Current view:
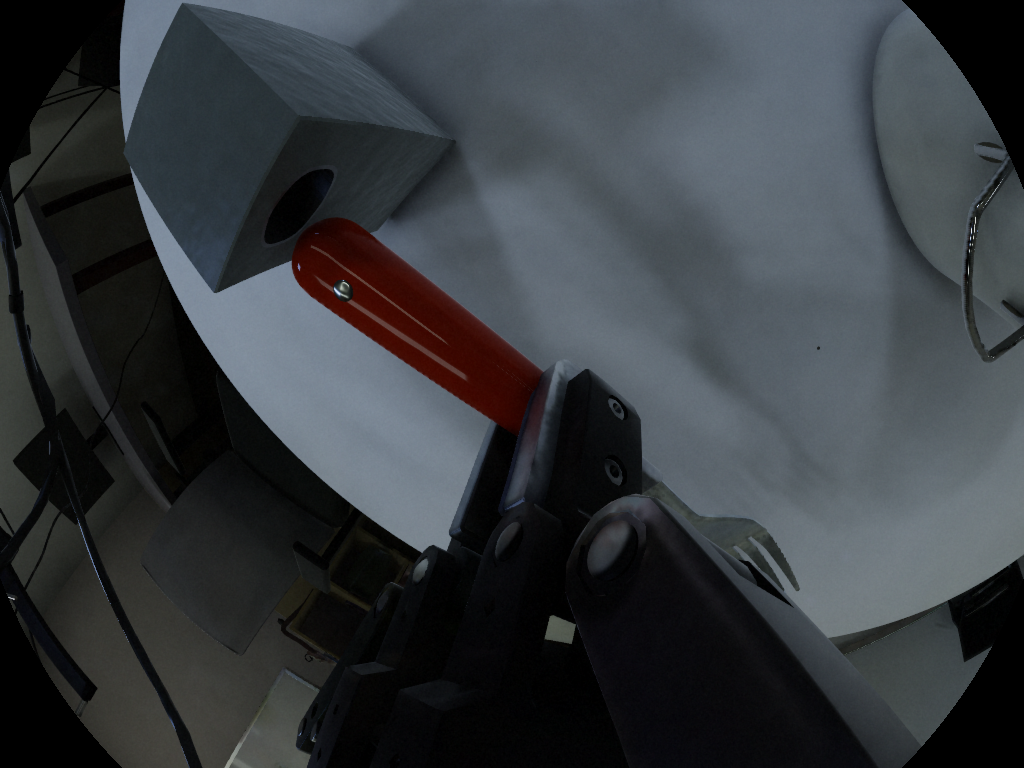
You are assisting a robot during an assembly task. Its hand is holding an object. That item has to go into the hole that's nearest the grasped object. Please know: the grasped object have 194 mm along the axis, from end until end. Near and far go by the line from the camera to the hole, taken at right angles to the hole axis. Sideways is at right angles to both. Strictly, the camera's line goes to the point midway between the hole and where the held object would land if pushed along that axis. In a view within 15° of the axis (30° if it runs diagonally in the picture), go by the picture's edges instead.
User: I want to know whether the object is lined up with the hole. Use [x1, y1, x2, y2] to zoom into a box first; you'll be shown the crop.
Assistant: [200, 120, 590, 510]
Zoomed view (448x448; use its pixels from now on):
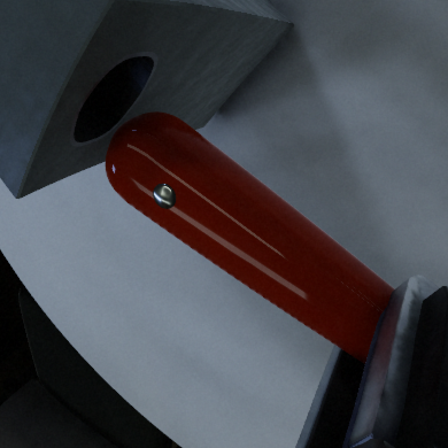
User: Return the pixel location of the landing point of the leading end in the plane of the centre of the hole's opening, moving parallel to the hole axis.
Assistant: [108, 125]
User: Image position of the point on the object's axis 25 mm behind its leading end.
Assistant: [219, 209]
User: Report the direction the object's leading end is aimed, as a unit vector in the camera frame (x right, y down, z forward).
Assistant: [-0.78, -0.57, -0.26]
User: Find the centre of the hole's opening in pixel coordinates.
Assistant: [112, 100]
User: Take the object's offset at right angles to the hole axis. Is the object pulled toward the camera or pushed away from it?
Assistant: pushed
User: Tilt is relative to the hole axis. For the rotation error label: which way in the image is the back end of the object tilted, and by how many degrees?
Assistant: Right, 11°
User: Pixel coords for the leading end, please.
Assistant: [117, 135]
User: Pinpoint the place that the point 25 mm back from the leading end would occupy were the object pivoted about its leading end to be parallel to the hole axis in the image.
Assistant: [202, 229]
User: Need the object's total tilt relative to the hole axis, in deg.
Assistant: 11
